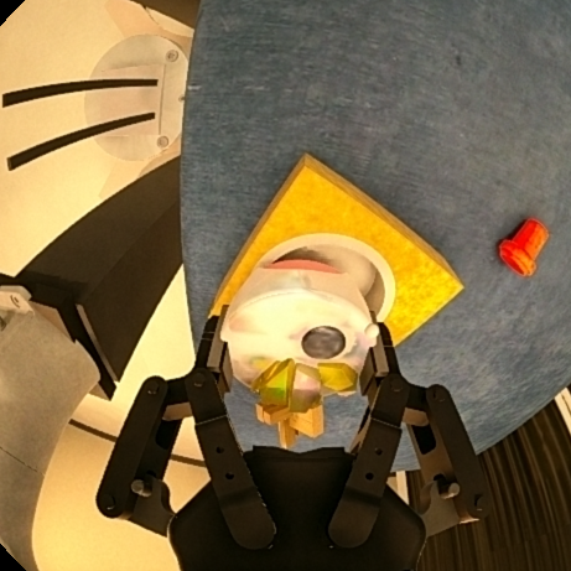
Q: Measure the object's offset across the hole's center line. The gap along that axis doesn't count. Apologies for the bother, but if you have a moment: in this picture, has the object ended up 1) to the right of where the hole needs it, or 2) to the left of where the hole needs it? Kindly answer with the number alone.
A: 2

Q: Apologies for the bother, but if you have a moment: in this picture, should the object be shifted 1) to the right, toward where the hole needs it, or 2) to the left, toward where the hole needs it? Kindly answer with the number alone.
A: 1

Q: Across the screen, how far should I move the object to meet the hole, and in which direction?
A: 12.7 mm to the right

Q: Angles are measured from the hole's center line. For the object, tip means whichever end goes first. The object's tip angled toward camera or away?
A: away

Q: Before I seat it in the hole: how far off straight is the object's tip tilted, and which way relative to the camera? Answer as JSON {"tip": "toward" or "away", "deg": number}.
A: {"tip": "away", "deg": 4}
